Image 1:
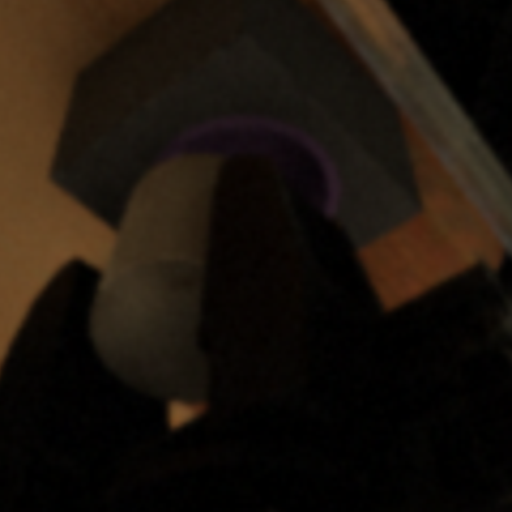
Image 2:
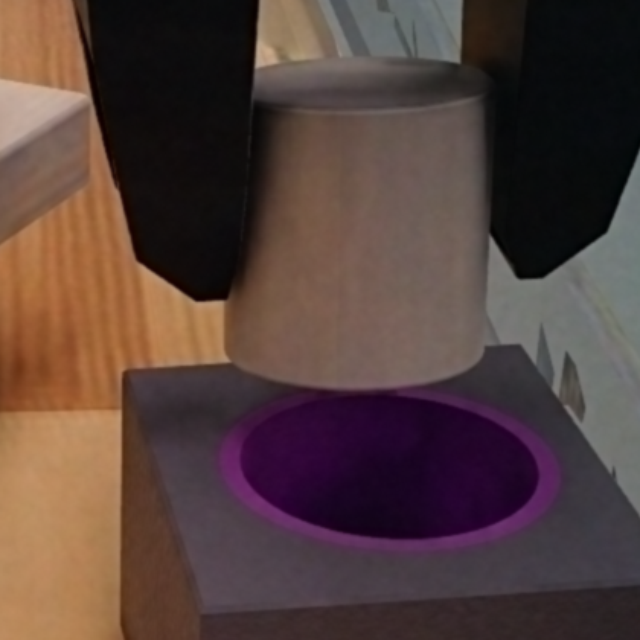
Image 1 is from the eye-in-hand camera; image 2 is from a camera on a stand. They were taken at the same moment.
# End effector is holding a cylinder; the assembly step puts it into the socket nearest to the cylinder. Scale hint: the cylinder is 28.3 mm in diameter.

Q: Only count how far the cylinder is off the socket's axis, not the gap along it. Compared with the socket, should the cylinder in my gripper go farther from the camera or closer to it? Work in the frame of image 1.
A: It should go farther from the camera.

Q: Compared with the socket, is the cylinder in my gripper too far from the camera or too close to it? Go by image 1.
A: It's too close to the camera.

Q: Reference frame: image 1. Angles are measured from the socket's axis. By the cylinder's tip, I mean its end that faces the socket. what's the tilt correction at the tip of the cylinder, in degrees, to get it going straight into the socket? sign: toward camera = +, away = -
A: +6°

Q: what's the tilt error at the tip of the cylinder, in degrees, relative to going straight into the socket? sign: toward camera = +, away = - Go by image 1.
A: -6°

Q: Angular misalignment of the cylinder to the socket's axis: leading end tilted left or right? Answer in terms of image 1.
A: Right

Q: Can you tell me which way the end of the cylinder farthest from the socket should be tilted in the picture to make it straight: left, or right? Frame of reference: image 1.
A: Right
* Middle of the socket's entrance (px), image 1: [243, 194]
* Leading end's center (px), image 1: [206, 219]
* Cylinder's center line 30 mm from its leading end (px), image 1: [181, 334]
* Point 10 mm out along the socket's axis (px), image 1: [243, 230]
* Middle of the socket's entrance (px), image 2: [387, 462]
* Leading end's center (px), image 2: [352, 351]
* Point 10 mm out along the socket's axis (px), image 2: [393, 383]
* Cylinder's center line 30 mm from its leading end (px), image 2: [358, 83]
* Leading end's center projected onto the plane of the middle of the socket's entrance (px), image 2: [346, 435]
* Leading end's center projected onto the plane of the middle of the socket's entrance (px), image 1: [208, 181]
